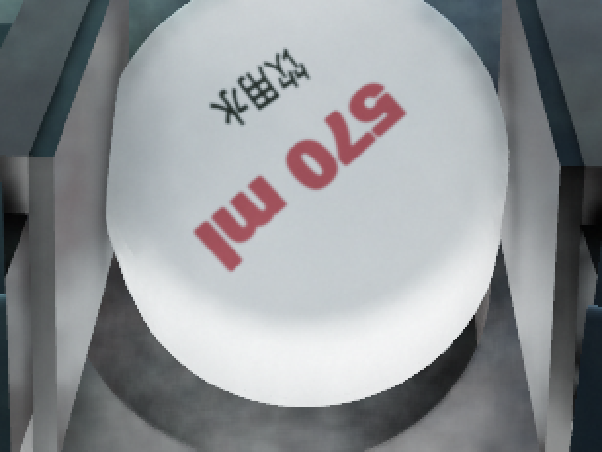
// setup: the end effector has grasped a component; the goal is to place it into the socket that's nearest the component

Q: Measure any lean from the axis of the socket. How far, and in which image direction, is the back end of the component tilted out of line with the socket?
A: 4.6° to the left

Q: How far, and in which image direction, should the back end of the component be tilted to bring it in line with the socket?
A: 4.6° to the right

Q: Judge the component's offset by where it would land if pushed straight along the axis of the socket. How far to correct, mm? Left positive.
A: 2 mm

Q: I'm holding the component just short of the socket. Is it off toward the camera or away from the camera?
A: It's off away from the camera.

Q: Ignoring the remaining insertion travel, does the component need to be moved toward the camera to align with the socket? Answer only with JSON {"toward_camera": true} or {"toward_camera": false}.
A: {"toward_camera": true}

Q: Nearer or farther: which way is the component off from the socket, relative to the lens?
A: Farther

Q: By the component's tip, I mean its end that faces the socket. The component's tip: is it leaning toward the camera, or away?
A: away
